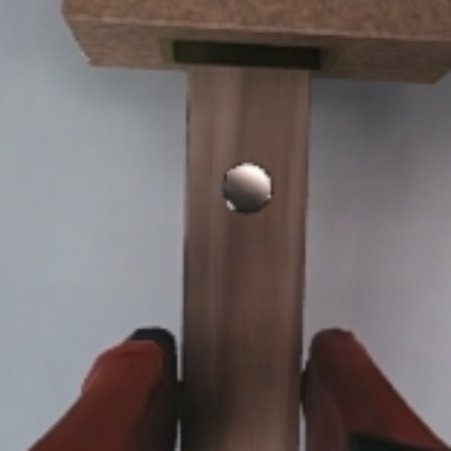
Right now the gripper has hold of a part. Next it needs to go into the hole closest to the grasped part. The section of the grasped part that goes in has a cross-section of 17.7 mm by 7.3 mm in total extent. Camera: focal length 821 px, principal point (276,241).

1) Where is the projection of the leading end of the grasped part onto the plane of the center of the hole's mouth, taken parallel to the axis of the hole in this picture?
(248,61)
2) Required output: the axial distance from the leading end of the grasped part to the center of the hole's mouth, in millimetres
0.9
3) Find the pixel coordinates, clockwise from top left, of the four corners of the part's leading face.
(190,61), (311,68), (301,74), (186,68)
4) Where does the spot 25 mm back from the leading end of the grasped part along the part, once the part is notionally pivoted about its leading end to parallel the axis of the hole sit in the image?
(242,236)
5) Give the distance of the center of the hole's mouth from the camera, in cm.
12.1 cm
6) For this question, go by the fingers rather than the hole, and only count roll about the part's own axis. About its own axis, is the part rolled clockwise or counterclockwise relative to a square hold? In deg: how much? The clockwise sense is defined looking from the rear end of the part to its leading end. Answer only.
7.5 deg clockwise
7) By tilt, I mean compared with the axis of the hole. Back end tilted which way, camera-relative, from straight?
Away from the camera.
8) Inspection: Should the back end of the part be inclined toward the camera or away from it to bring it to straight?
The back end should be inclined 7.2° toward the camera.
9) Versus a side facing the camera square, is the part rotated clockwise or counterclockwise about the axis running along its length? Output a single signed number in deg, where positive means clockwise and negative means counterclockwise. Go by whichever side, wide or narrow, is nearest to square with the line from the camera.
+8.1
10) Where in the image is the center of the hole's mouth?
(249,55)
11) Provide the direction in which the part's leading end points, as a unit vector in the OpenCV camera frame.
[0.03, -1.00, -0.08]
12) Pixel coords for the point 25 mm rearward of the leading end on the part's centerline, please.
(244,236)
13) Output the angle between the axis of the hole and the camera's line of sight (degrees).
74.6
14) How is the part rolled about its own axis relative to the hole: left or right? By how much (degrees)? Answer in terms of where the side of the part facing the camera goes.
5.7 deg right
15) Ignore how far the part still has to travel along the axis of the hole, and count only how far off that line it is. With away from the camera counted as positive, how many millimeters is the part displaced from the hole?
3.4 mm
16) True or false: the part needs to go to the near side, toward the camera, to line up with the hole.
True
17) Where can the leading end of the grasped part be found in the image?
(248,68)
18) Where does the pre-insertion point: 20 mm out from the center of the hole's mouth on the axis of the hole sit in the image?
(245,193)
